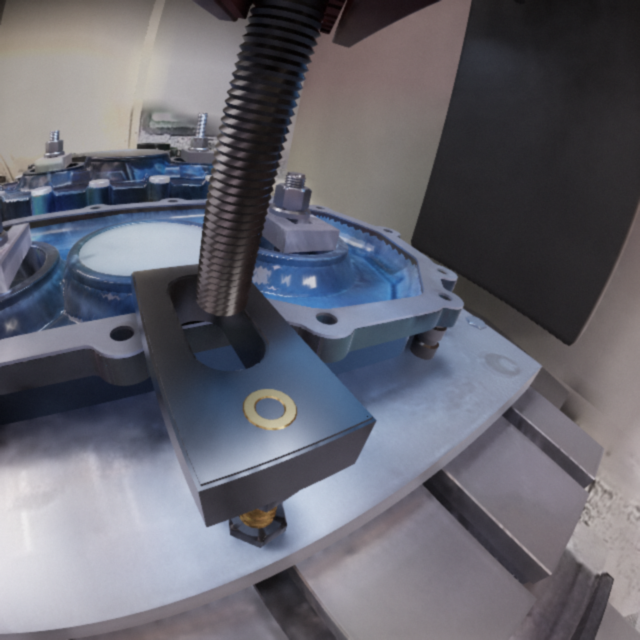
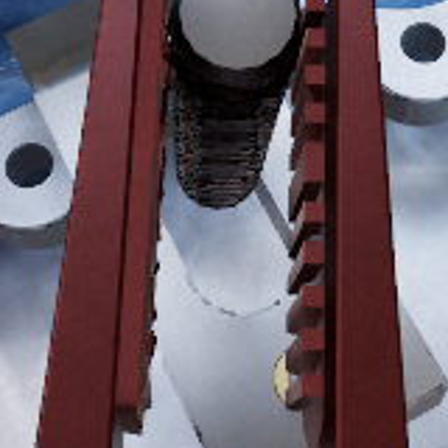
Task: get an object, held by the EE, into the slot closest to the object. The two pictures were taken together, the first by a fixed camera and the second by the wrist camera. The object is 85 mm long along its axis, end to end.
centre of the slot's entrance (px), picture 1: [211, 313]
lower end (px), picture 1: [221, 298]
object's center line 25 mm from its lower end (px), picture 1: [234, 218]
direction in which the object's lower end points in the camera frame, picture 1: [-0.30, 0.72, 0.63]
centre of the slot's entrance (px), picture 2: [205, 185]
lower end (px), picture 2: [218, 166]
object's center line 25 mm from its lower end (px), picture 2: [222, 135]
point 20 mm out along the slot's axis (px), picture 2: [196, 142]
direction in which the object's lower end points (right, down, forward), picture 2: [-0.08, 0.33, 0.94]
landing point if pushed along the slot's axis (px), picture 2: [220, 175]
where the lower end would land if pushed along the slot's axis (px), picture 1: [221, 311]
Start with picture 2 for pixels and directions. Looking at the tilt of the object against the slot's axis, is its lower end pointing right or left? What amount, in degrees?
left, 3 degrees
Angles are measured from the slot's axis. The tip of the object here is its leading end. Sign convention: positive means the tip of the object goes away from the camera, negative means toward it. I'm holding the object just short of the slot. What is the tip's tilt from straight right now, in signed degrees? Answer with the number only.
10
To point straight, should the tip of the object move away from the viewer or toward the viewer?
toward
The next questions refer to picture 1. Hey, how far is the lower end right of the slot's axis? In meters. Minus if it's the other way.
0.0028
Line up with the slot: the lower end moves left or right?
left
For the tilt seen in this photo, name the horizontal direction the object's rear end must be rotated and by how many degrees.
Left, 4°
